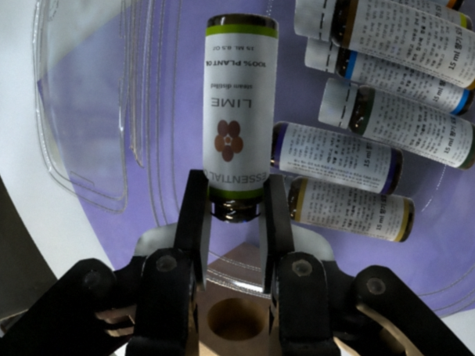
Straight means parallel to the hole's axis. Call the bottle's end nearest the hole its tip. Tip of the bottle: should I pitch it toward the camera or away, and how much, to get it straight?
Away, 2.0°

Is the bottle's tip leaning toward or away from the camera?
It's leaning toward the camera.

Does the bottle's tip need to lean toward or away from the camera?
It needs to lean away from the camera.

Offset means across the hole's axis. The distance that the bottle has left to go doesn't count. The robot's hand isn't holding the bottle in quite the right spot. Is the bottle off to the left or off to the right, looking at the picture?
It's off to the left.

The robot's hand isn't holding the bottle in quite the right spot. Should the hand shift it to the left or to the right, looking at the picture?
It should shift it to the right.

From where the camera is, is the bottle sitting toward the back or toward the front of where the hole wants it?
back

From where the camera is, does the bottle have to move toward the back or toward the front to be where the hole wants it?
front

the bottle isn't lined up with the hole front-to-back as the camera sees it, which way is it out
back, away from the camera
